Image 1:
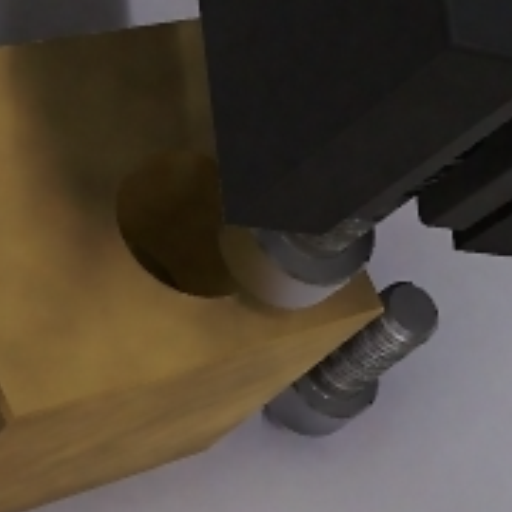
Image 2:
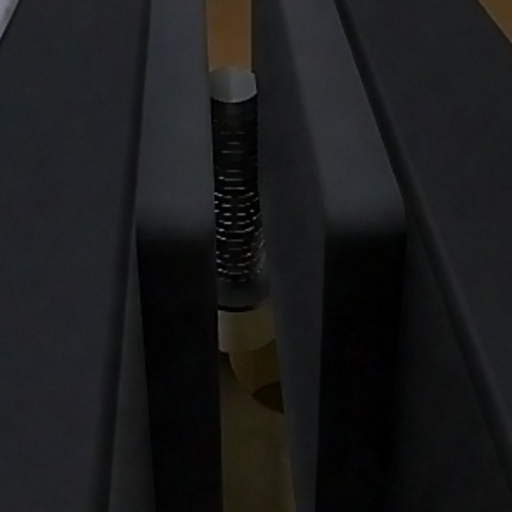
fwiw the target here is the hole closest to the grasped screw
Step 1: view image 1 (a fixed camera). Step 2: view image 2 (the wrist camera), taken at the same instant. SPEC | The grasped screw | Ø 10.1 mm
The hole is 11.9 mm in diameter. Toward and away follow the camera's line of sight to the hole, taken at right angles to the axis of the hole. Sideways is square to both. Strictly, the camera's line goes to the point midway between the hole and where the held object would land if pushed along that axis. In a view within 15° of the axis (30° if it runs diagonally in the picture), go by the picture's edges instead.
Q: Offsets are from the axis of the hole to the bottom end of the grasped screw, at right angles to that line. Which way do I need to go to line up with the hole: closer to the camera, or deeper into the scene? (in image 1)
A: Closer to the camera.

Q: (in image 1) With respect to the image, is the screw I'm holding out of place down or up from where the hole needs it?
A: down

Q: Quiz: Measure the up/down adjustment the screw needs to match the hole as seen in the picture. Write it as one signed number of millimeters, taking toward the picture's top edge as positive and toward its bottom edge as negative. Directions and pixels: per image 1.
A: +5 mm

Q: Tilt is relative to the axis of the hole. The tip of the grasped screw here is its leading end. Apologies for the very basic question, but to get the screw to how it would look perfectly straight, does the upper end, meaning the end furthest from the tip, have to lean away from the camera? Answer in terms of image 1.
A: Yes

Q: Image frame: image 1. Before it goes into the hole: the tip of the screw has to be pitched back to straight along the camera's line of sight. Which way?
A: Toward the lens

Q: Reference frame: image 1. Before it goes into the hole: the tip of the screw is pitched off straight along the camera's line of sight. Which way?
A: Away from the lens
